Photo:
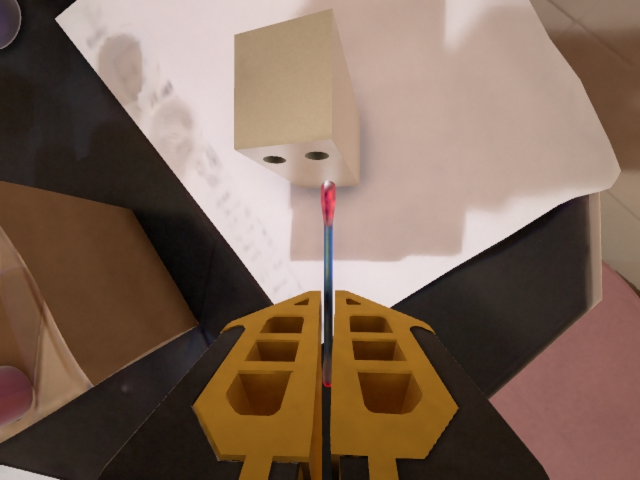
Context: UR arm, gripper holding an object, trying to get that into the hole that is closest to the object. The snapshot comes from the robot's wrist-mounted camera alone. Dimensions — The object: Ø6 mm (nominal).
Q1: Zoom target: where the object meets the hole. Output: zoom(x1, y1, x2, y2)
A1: zoom(260, 120, 400, 260)
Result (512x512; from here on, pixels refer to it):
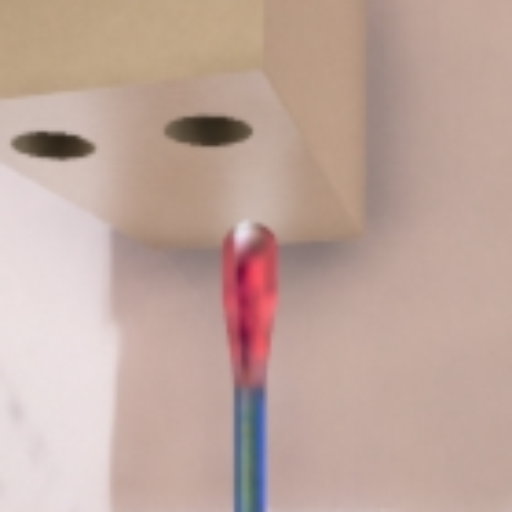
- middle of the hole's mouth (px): (208, 131)
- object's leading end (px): (249, 222)
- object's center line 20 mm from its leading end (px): (249, 409)
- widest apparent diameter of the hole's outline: 88 px
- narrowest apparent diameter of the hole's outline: 31 px
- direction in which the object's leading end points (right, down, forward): [0.00, -1.00, 0.00]
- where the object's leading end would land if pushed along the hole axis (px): (250, 126)
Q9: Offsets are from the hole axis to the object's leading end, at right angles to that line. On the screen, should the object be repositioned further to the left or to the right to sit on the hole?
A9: It should be repositioned further to the left.
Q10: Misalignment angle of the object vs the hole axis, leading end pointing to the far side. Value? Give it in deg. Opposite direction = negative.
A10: 0
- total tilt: 0°
